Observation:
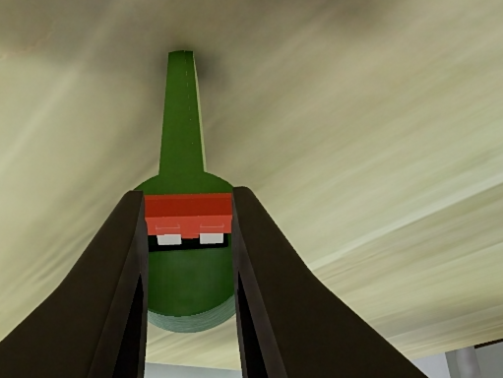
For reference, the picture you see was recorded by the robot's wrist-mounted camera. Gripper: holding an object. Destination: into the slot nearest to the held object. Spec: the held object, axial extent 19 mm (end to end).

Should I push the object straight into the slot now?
No. Swing the object's back end 5° left, pivoting on its leading end. Shift the object 1.5 mm left and 2.3 mm farther from the camera. Then slide it straight in.
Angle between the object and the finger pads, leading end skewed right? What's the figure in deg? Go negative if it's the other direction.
0
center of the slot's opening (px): x=181, y=236
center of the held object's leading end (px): x=190, y=242
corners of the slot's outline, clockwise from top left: x=135, y=226, x=227, y=221, x=228, y=247, x=134, y=252
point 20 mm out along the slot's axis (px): x=168, y=197
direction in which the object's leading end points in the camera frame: [-0.01, 0.56, 0.83]
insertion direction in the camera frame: [0.08, 0.56, 0.83]
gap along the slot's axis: 1.1 mm
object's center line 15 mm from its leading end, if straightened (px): x=182, y=214
